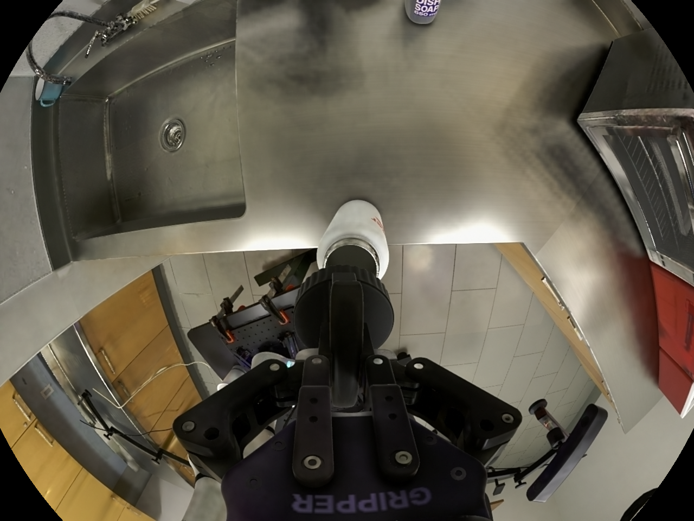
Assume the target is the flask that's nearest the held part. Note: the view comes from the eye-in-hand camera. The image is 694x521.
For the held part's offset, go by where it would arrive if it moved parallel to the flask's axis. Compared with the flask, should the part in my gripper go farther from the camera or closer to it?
It should go farther from the camera.
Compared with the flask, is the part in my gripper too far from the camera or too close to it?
It's too close to the camera.
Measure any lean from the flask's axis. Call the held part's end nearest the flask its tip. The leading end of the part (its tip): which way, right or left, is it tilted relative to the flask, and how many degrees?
Left, 5°
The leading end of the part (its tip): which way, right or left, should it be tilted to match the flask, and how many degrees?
Right, 5°
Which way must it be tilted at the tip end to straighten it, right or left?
right
